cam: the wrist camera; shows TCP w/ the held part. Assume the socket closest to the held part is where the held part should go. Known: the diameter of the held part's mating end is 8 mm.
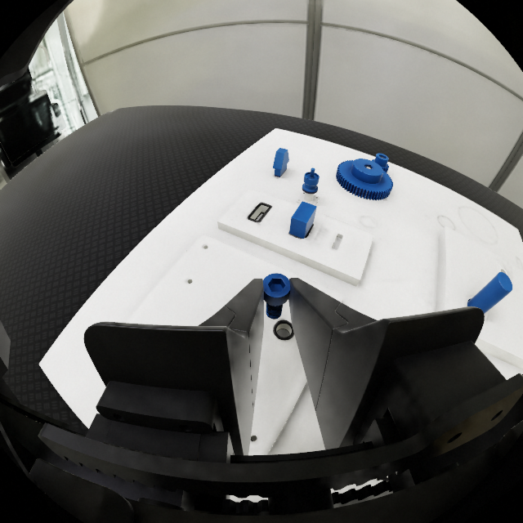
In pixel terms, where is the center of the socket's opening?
(284, 330)
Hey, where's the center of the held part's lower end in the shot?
(273, 312)
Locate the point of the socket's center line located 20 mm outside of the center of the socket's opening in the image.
(287, 315)
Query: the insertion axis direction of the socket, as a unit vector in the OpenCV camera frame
[0.00, 0.61, 0.79]
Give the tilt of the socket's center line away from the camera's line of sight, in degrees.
22.3°
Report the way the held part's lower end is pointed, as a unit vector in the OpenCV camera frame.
[0.00, 0.60, 0.80]
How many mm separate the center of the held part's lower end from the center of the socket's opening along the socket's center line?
15.0 mm
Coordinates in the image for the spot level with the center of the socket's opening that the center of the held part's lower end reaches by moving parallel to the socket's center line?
(272, 323)
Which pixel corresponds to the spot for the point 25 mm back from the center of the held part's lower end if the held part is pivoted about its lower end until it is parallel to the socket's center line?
(276, 287)
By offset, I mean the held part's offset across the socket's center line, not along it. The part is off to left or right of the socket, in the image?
Left
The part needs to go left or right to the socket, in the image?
Right
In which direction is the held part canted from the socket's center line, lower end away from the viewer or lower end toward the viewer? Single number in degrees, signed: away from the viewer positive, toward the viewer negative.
+0.5
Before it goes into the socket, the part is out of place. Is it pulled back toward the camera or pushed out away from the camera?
Pushed out
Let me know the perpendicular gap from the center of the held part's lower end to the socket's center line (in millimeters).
7.6 mm
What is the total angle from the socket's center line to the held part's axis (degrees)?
0.5°
